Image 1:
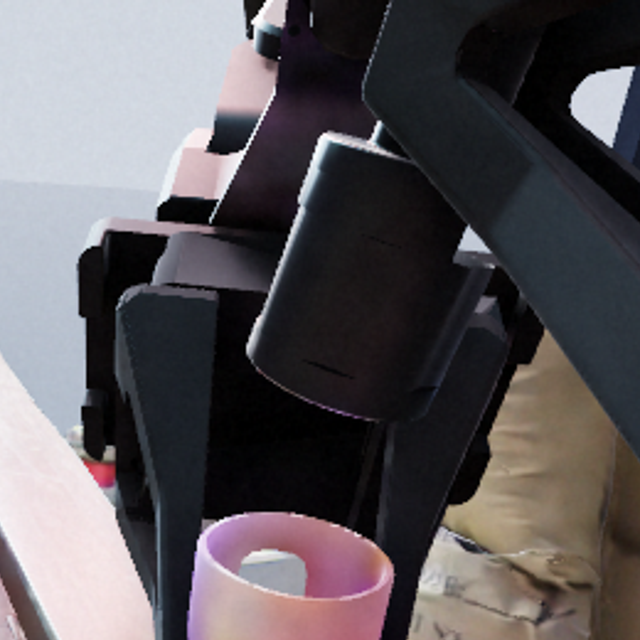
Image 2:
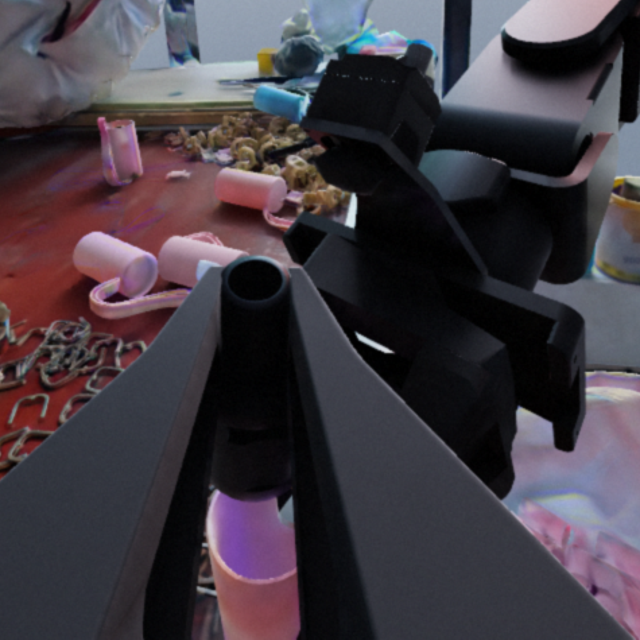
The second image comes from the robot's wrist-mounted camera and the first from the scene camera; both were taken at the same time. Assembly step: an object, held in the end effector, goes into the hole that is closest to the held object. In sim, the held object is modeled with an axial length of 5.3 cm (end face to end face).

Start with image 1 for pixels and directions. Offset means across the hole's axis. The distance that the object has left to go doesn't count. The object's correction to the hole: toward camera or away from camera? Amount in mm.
Away from camera, 1.1 mm.

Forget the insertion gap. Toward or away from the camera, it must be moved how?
Away from the camera

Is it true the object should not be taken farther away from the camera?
No

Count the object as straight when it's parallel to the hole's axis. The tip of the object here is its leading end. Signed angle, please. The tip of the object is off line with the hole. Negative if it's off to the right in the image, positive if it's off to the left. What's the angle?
12°

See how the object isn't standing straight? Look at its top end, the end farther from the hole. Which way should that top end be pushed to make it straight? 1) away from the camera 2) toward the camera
1

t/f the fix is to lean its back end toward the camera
false

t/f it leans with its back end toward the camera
true

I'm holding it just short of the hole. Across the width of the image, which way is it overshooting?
To the right.
